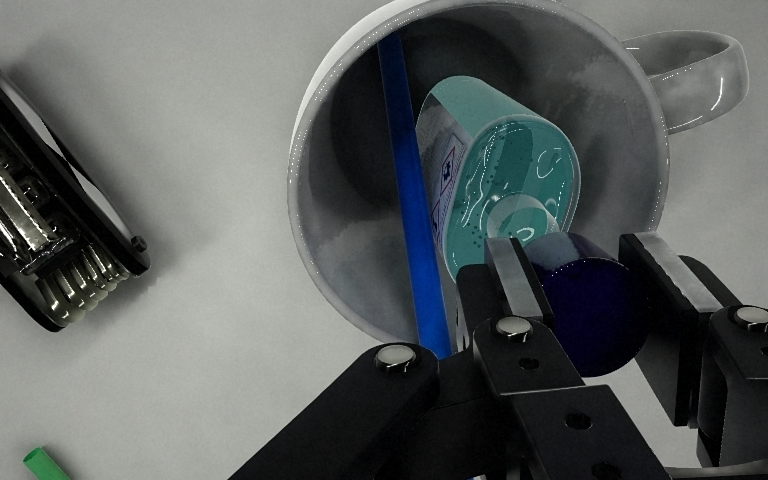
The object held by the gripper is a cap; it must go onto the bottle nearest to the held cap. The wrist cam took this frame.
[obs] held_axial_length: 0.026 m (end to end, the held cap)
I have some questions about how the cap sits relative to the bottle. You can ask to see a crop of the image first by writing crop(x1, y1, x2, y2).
crop(410, 150, 700, 440)
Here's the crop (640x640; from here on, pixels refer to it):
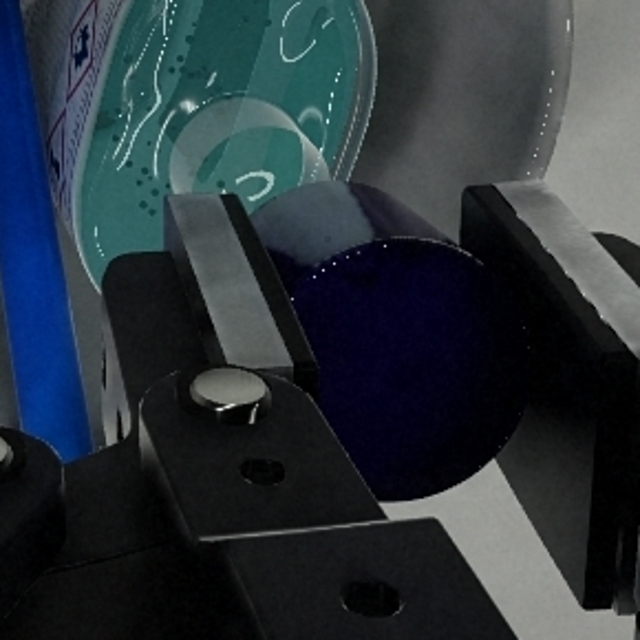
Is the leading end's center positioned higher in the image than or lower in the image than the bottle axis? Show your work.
Leading end at (328, 292), bottle at (233, 165)
Gap along the axis ≈ 26.5 mm
Pushed straight on, it lands at (259, 203)
Its miss has a component of 38.5 px down in the image
Scale that way ≈ 8.55 px/mm
Offset = 38.5 / 8.55 = 4.5 mm
Final answer: Lower
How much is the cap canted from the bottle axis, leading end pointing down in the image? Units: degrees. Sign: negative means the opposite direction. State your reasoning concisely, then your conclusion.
Leading end at (328, 292)
20 mm back along its center line: (378, 352)
If it were straight, that would be at (395, 379)
The difference has a component of 26.3 px up in the image
At about 10.63 px/mm, that's 26.3 / 10.63 = 2.5 mm
Its back end leans asin(2.5 / 20) = 7° that way, so its leading end points down in the image
Final answer: 7
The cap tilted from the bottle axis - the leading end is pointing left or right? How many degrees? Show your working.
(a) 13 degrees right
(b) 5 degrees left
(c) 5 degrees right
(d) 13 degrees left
Leading end at (328, 292)
20 mm back along its center line: (378, 352)
If it were straight, that would be at (395, 379)
The difference has a component of 18.2 px left
At about 11.31 px/mm, that's 18.2 / 11.31 = 1.6 mm
Its back end leans asin(1.6 / 20) = 5° that way, so its leading end points right
Final answer: c
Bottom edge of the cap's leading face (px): (323, 402)
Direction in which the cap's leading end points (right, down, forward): [0.00, -0.21, 0.98]
